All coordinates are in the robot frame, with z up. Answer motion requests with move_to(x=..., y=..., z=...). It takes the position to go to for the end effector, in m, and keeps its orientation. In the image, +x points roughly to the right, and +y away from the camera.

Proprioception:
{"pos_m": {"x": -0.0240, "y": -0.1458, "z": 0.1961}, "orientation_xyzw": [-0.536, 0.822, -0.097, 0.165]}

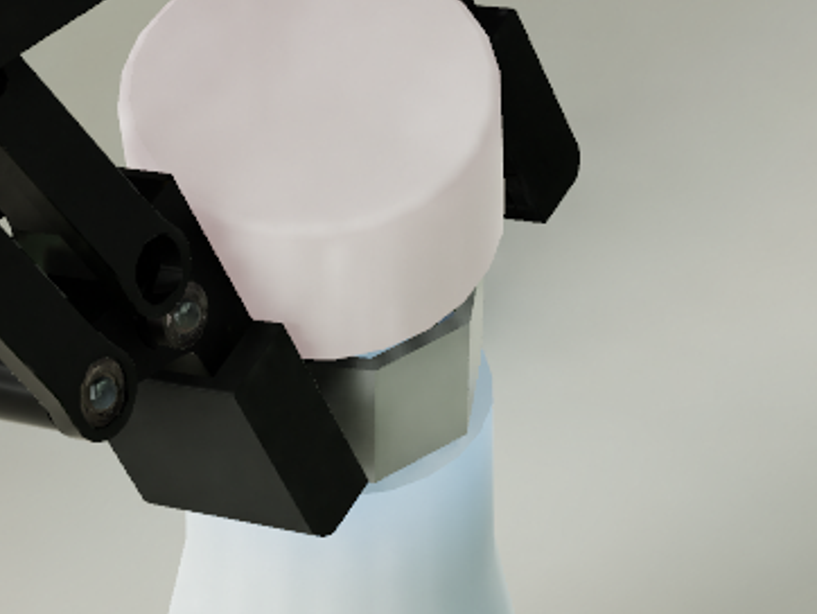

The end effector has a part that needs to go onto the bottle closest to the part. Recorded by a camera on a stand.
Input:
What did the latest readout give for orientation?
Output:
[-0.536, 0.822, -0.097, 0.165]
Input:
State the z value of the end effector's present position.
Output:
0.1961
